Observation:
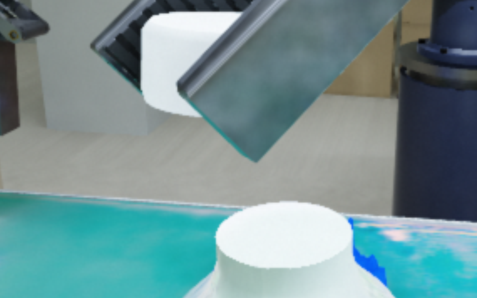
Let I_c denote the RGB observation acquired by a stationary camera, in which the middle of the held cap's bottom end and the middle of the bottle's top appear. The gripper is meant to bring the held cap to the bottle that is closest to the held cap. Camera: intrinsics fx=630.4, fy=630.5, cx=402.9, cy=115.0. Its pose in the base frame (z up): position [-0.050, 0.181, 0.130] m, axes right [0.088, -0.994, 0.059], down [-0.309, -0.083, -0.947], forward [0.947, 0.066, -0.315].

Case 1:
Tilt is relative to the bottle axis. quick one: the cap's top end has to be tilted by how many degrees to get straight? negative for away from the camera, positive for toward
+2°
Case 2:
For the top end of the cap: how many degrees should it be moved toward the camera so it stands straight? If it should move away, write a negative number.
+2°
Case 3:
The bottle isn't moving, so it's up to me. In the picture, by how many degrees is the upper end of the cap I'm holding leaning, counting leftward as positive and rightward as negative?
-2°
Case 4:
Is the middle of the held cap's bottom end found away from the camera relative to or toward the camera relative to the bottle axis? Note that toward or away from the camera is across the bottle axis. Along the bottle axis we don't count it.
Away
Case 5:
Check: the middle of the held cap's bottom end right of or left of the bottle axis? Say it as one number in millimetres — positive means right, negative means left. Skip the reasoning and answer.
-12.3
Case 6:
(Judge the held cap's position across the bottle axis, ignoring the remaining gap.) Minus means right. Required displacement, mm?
-12.3 mm
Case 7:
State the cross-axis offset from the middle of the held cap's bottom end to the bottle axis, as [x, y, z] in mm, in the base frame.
[-10.0, -16.2, 0.0]
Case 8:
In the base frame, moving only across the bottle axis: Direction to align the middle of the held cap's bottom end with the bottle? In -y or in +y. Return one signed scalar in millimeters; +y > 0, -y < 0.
-16.2
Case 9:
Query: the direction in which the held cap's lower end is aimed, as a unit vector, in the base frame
[-0.05, 0.02, -1.00]
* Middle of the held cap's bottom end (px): [227, 96]
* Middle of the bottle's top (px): [285, 231]
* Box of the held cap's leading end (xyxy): [142, 78, 306, 118]
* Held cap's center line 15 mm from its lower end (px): [227, 30]
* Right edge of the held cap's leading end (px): [306, 97]
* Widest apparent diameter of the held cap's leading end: 163 px
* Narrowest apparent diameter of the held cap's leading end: 40 px
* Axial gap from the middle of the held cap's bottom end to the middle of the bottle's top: 27.5 mm
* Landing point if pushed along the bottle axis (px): [230, 205]
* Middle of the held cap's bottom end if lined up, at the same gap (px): [285, 115]
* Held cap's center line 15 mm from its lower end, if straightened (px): [225, 31]
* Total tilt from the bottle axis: 3°
